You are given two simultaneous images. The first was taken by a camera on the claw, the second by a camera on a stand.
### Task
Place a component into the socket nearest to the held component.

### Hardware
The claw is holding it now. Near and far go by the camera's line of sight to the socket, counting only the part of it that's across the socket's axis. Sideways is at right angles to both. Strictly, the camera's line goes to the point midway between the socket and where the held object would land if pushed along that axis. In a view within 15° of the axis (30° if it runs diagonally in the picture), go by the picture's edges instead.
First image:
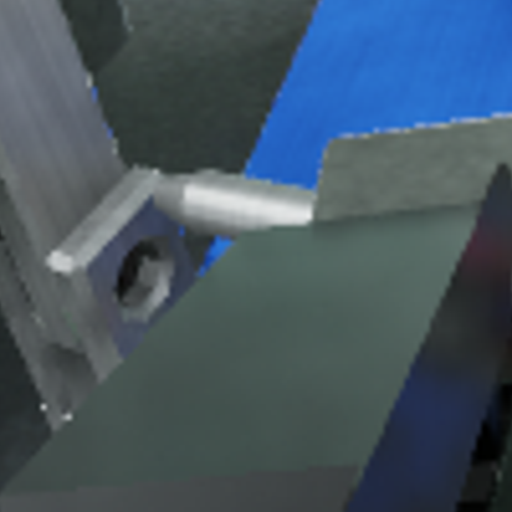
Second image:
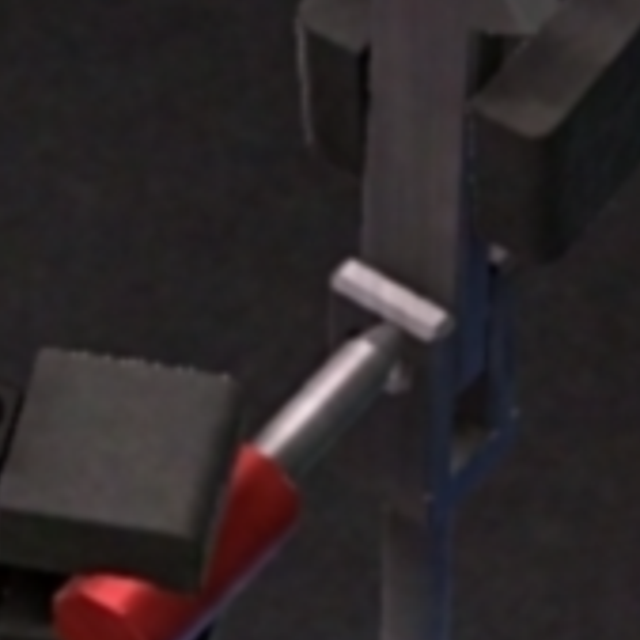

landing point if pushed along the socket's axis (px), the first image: [143, 187]
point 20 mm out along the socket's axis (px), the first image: [339, 344]
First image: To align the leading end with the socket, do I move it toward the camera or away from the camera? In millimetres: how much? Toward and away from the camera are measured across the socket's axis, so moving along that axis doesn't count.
away, 4 mm
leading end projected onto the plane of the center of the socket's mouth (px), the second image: [408, 320]
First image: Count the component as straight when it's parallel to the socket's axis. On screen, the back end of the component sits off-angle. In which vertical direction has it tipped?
Up
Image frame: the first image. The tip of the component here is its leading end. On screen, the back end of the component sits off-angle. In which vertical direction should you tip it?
Down
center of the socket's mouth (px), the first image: [144, 276]
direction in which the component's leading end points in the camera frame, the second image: [0.61, -0.61, 0.51]
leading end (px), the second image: [395, 333]
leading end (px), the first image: [161, 193]
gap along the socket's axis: 2 mm
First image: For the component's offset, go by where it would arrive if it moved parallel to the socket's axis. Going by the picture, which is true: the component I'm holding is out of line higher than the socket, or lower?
higher
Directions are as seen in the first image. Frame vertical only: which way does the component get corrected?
Toward the bottom
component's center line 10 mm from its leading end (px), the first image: [259, 212]
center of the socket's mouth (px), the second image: [379, 358]
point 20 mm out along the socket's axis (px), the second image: [238, 497]
